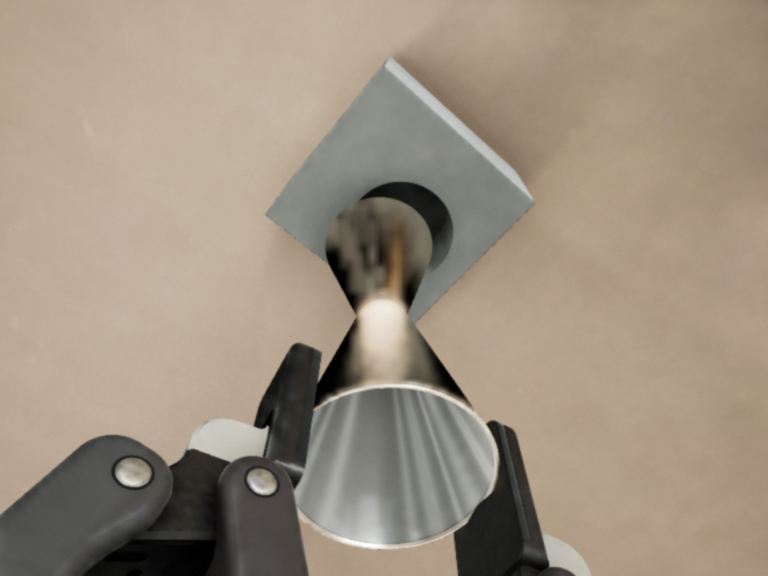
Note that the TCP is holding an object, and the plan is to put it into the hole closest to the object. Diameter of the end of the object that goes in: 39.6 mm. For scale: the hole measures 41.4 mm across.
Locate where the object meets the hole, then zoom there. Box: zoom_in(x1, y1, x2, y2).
zoom_in(180, 100, 590, 510)
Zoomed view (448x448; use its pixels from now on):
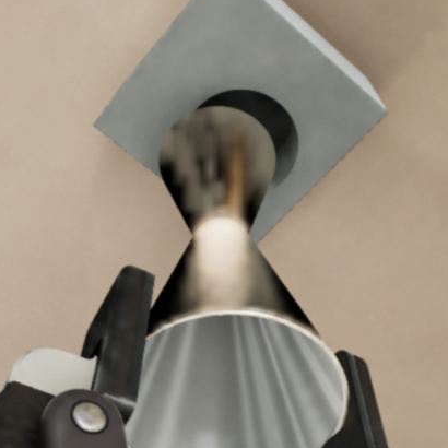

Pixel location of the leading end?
x=217, y=161

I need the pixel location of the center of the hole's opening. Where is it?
x=240, y=145

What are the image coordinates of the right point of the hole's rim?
x=298, y=151

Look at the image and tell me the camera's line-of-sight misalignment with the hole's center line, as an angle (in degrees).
19

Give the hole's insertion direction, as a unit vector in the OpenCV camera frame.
[0.04, -0.41, 0.91]

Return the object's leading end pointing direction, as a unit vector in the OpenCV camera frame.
[-0.03, -0.47, 0.88]

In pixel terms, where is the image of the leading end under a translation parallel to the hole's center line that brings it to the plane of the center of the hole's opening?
x=219, y=145

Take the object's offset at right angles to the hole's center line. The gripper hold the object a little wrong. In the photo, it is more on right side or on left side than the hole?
Left side

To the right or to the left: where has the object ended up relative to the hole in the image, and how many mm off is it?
To the left, 8 mm

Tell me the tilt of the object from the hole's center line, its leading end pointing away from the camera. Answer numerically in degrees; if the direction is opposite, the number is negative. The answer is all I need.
-4

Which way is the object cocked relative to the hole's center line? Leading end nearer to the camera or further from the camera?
Nearer

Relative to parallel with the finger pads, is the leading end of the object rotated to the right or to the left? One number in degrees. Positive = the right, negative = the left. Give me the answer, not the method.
0

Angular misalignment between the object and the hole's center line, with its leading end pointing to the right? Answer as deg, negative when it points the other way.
-4

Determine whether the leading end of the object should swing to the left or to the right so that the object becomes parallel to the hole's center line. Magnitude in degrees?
4° right
